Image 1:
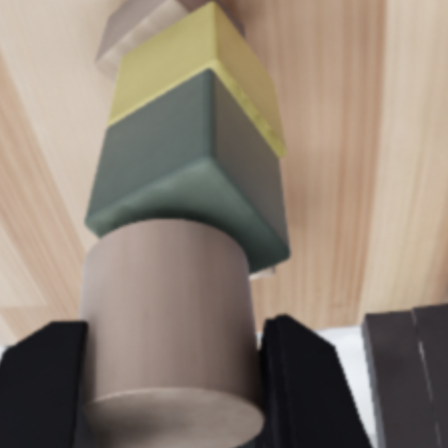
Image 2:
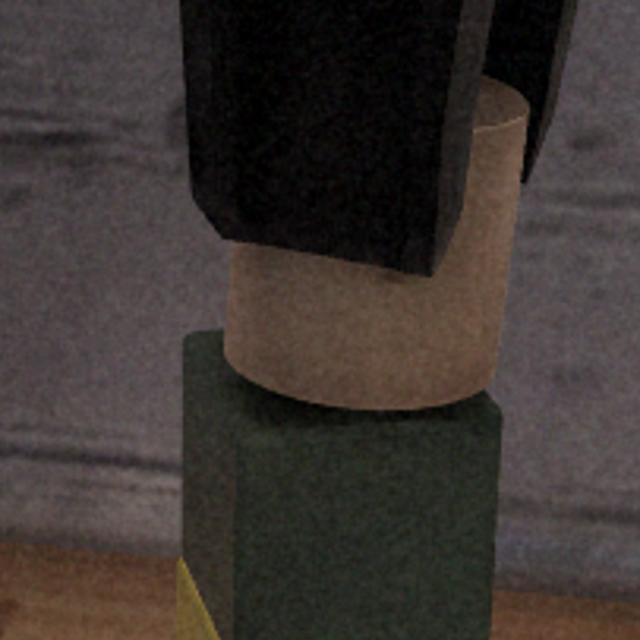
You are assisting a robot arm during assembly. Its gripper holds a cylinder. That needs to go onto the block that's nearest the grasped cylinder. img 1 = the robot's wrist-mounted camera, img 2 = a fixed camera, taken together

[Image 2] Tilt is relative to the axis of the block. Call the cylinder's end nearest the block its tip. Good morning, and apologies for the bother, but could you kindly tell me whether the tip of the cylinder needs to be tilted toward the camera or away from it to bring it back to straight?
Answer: Away
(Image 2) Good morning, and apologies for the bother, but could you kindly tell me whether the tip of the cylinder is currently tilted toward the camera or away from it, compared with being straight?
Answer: Toward
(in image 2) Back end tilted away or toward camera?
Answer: away
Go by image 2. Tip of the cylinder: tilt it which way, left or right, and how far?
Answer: 3° to the right
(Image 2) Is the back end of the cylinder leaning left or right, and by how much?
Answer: Right, 3°
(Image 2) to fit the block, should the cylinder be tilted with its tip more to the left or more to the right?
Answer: right
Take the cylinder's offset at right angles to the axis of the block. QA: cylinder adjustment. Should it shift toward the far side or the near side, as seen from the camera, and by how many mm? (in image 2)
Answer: Far side, 5.0 mm
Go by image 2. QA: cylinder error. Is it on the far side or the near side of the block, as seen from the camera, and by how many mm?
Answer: Near side, 5.0 mm
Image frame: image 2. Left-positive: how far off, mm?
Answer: -2.2 mm
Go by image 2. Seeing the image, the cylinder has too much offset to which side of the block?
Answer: The right
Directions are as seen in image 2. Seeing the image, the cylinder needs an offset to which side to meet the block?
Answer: The left
